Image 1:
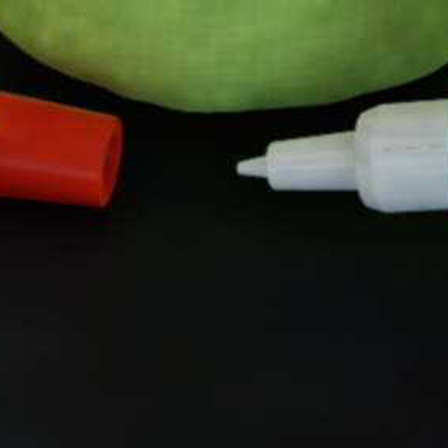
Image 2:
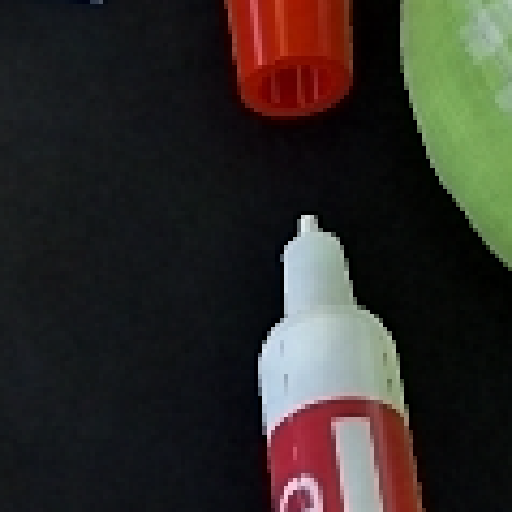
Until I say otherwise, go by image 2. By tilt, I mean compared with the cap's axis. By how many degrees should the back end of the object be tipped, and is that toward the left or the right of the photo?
2°, toward the left.
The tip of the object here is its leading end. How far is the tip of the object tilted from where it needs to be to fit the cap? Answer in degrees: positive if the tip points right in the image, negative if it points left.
-2°
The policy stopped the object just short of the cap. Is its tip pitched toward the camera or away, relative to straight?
Its tip is pitched away from the camera.
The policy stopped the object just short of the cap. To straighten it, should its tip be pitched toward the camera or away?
Its tip should be pitched toward the camera.
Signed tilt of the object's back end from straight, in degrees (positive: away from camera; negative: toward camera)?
-16°
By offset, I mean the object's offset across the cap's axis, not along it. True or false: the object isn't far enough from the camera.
True
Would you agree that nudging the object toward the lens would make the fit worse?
Yes
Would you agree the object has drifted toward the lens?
Yes
